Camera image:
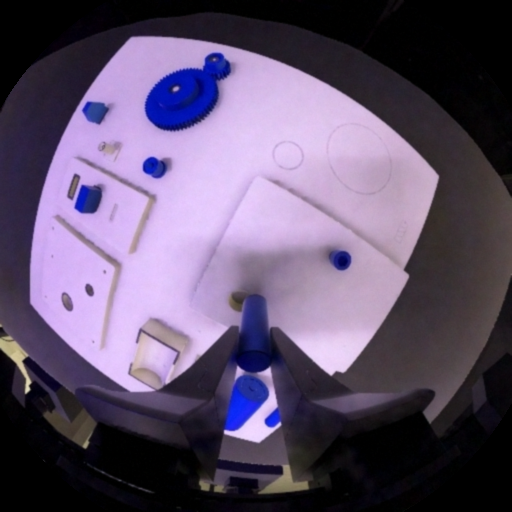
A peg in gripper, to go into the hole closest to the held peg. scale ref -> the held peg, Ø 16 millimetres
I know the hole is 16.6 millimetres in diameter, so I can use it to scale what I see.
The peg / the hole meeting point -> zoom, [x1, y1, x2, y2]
[190, 260, 320, 390]
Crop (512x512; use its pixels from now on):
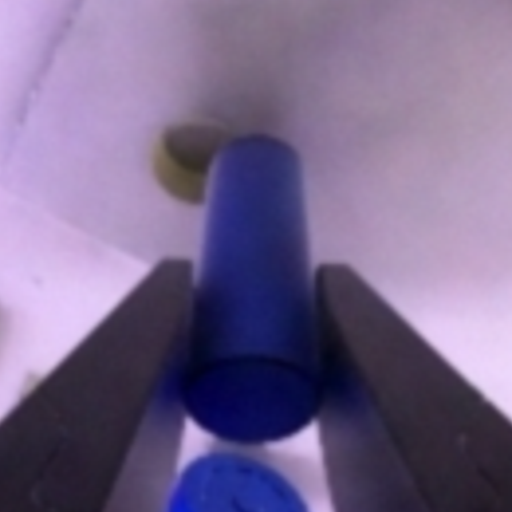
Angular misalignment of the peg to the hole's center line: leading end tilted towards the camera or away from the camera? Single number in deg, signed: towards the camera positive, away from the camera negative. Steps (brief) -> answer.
If it were straight, the peg would be seen about 23° from end-on
It's seen about 33° from end-on
Its back end leans 33 - 23 = 10° away from the camera, so its leading end points towards the camera
So: +10
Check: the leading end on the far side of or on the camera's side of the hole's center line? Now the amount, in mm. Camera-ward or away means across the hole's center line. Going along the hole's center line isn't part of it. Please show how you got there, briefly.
Leading end at [257, 175], hole at [198, 161]
Gap along the axis ≈ 10.5 mm
Pushed straight in, it lands at [257, 151]
Its miss has a component of 14.8 px towards the camera
Scale that way ≈ 5.18 px/mm
Offset = 14.8 / 5.18 = 2.9 mm
So: camera's side, 2.9 mm
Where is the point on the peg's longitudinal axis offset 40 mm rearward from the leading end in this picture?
[253, 346]
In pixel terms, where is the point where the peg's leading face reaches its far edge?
[253, 214]
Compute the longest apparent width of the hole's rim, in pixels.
94 px
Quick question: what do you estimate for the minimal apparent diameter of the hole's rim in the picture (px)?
86 px
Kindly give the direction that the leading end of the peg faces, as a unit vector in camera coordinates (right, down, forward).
[0.01, -0.33, 0.94]
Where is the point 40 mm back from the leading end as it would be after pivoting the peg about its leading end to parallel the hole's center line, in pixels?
[258, 305]
